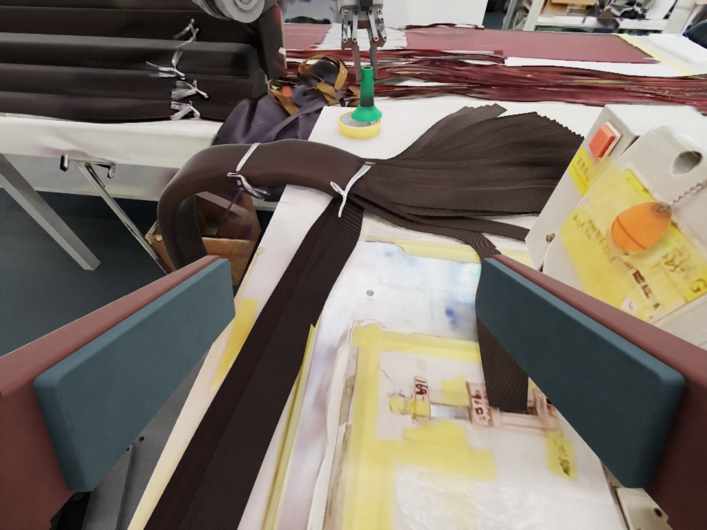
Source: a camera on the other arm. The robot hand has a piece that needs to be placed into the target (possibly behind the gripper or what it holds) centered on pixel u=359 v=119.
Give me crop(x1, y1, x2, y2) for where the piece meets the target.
crop(320, 40, 420, 140)
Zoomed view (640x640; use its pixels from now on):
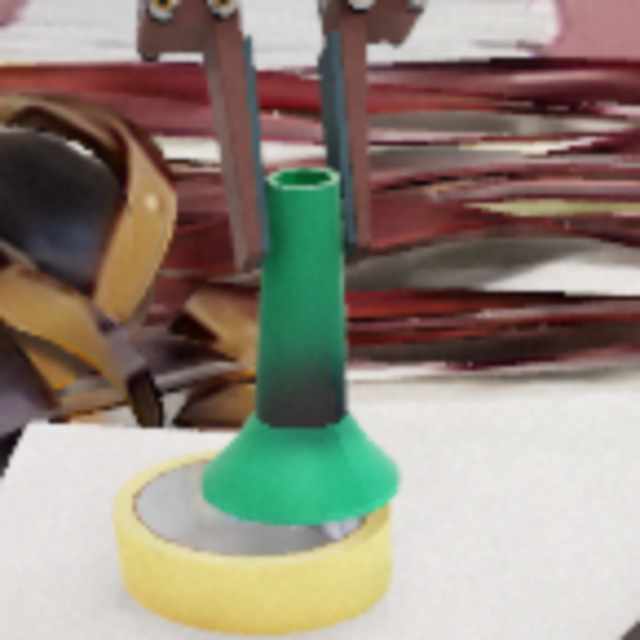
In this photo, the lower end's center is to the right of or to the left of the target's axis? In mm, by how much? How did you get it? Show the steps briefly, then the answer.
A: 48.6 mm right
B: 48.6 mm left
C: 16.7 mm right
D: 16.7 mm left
Lower end at x=300, y=483, target at x=251, y=505
Gap along the axis ≈ 4.4 mm
Pushed straight in, it lands at x=299, y=496
Its miss has a component of 48.0 px to the right
Scale that way ≈ 2.88 px/mm
Offset = 48.0 / 2.88 = 16.7 mm
So: C
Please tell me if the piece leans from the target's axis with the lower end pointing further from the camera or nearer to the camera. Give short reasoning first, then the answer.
If it were straight, the piece would be seen about 67° from end-on
It's seen about 69° from end-on
Its upper end leans 69 - 67 = 2° further from the camera, so its lower end points nearer to the camera
So: Nearer
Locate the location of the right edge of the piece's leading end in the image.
x=401, y=481
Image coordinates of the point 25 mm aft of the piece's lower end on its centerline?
x=300, y=407
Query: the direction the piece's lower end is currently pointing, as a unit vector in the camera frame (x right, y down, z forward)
[0.03, 0.69, 0.73]
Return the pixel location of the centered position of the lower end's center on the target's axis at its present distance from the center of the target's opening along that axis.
x=251, y=492
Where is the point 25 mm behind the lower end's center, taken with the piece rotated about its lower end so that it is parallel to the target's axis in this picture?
x=302, y=408
